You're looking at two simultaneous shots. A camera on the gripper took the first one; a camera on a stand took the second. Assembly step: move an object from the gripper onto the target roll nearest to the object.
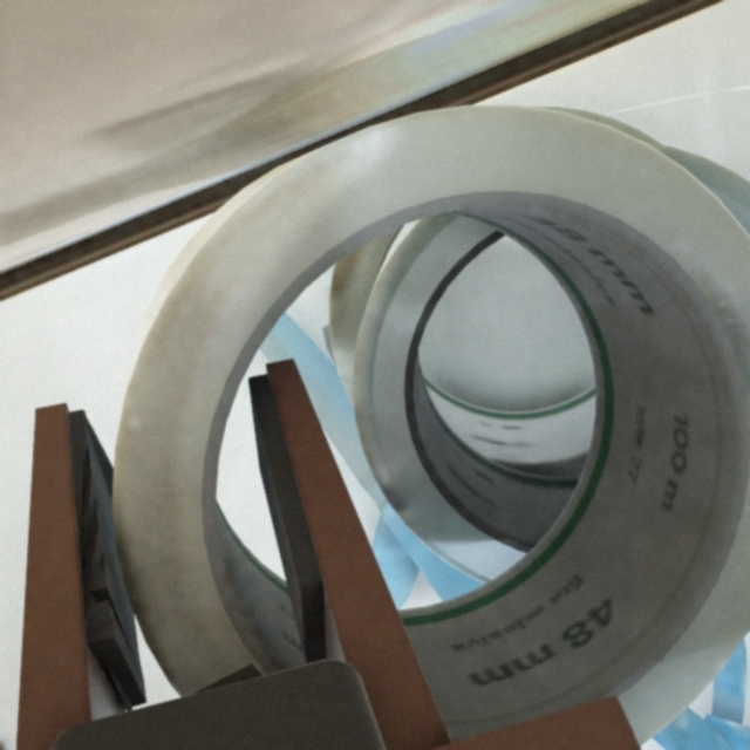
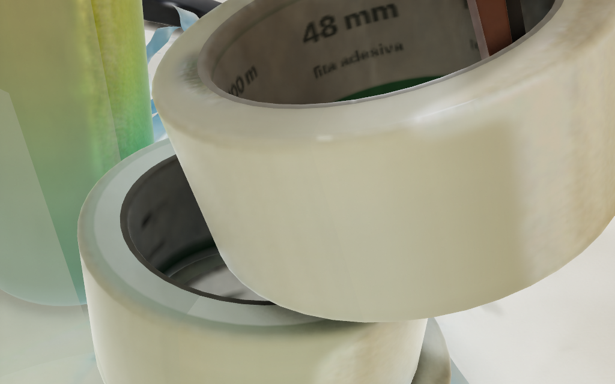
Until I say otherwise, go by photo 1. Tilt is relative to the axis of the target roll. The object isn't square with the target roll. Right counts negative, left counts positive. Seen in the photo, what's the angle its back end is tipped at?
-19°
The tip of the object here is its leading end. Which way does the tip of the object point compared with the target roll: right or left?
Left
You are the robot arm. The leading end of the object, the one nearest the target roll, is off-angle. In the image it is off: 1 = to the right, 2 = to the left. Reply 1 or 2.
2
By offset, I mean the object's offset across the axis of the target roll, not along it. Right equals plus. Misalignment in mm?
-37.7 mm
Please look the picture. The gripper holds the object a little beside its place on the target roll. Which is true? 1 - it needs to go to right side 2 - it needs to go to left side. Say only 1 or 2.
1
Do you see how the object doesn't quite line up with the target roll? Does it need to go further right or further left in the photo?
It needs to go further right.
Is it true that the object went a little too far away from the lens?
No
